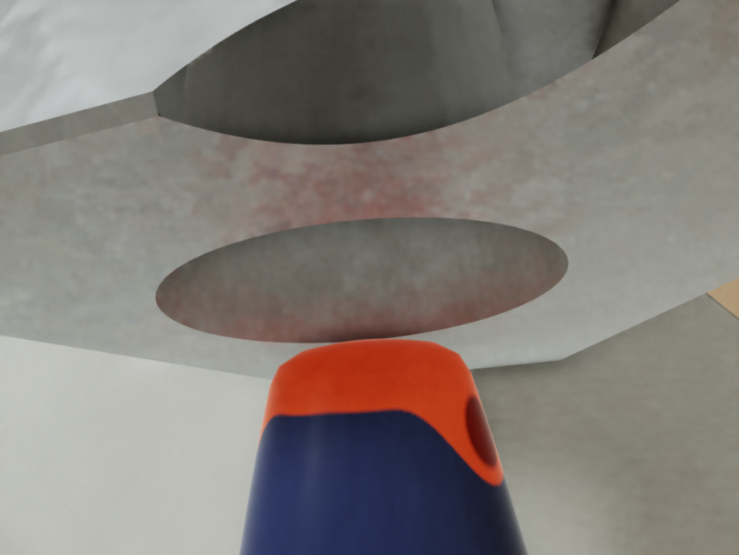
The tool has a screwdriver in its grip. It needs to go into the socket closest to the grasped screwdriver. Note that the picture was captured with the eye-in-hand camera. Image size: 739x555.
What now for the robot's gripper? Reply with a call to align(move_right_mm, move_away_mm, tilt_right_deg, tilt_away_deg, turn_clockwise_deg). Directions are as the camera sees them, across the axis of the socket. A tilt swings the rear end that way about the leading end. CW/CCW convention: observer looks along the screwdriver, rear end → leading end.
align(-0.3, -12.4, 1, -3, 0)
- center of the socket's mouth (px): [362, 306]
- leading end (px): [367, 344]
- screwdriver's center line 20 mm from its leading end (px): [377, 501]
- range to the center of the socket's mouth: 4.2 cm
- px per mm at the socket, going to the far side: 2.4
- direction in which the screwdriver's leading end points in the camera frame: [-0.06, -0.95, 0.30]
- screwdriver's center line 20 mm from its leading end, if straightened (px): [379, 503]
